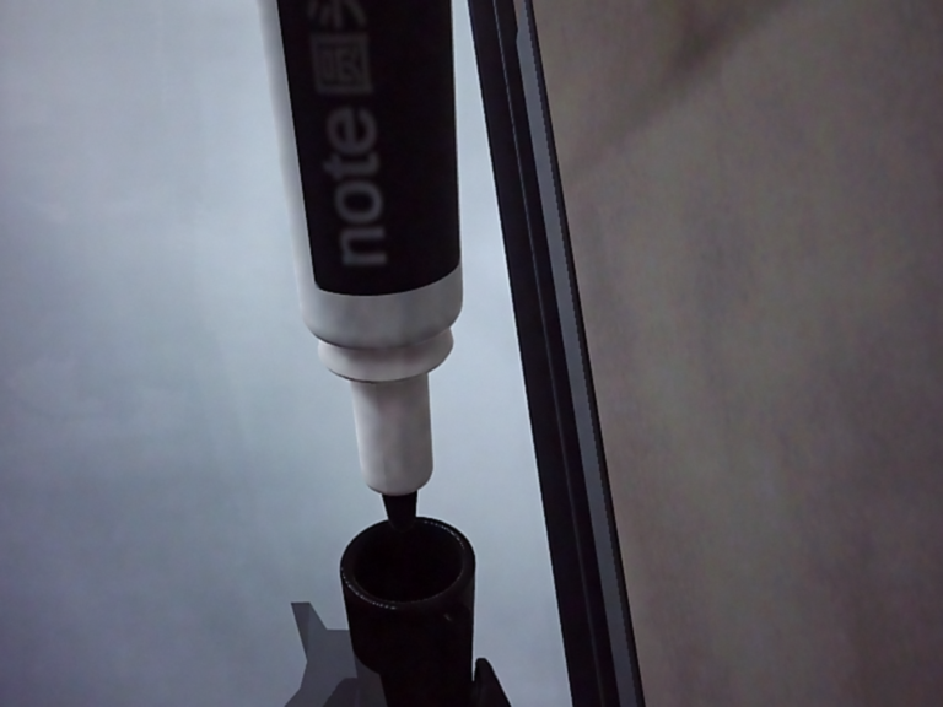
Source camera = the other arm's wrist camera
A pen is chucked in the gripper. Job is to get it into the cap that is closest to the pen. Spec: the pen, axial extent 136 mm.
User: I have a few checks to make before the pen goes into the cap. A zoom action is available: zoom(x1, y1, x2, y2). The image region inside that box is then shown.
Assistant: zoom(190, 257, 640, 707)
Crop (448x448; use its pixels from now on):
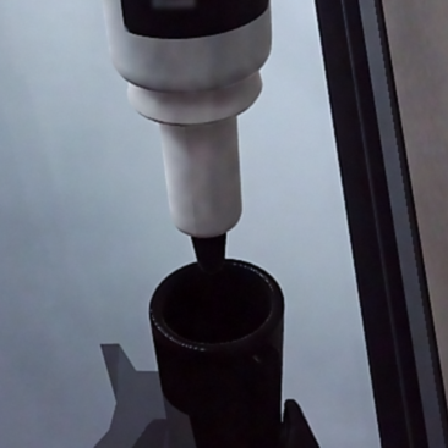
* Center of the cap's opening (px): (216, 301)
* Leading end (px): (212, 271)
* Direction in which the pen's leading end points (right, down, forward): [0.03, 0.86, 0.51]
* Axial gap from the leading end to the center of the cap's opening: 2 mm
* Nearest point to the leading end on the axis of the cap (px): (216, 289)
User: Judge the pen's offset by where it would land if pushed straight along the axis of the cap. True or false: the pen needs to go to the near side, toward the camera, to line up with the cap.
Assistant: True
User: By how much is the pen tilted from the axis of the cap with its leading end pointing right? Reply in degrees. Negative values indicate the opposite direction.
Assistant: 1
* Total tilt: 1 degree
